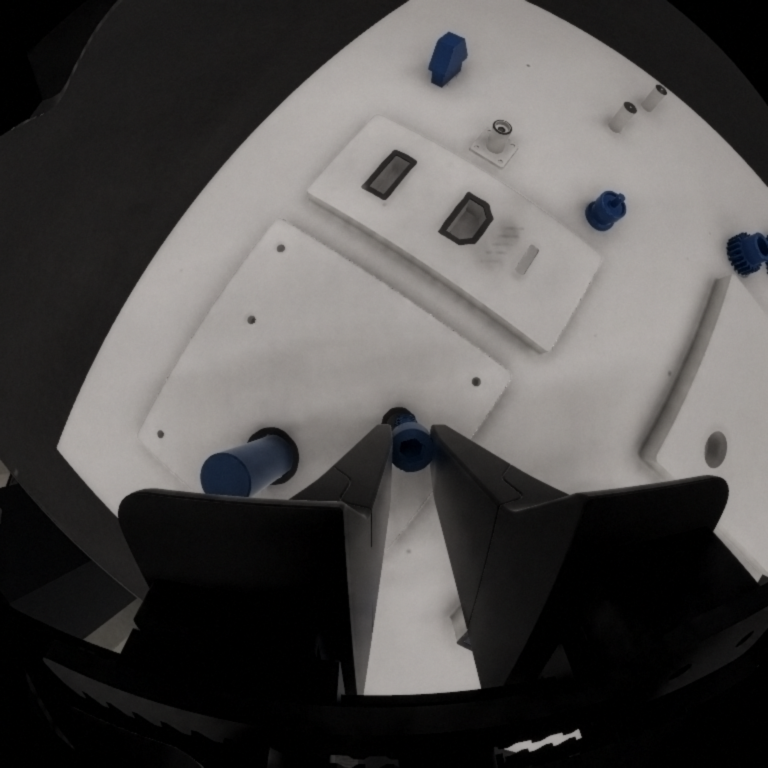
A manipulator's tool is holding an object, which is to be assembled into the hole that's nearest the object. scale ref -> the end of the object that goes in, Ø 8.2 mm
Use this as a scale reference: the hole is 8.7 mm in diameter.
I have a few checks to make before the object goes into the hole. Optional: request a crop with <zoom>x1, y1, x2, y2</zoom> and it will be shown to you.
<zoom>350, 390, 450, 490</zoom>
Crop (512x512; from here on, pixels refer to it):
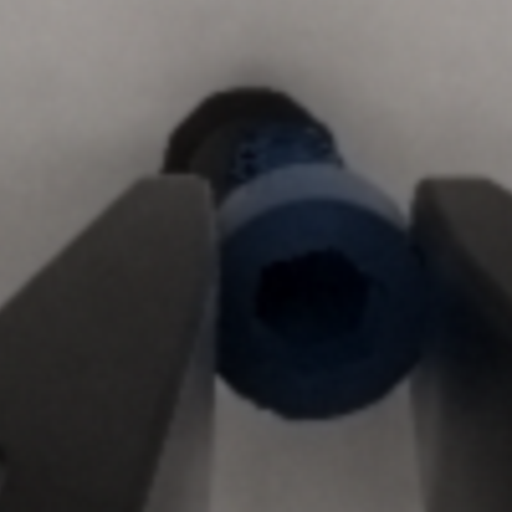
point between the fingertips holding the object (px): (286,265)
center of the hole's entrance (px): (251,180)
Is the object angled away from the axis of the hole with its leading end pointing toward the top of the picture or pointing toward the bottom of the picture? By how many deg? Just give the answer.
up, 10°
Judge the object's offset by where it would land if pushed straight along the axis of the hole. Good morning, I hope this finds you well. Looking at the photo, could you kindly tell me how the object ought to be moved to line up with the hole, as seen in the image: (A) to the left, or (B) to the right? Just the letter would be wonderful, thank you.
A
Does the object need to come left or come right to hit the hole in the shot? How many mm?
Left, 2.2 mm
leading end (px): (284,180)
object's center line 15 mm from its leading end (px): (298,243)
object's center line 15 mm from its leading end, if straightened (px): (291,200)
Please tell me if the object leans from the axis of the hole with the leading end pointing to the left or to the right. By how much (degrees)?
left, 2°
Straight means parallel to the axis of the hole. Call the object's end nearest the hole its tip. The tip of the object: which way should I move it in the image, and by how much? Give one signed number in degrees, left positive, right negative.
-2°
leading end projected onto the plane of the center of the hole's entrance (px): (283,174)
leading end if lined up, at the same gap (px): (252,186)
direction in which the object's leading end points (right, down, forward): [0.00, -0.15, 0.99]
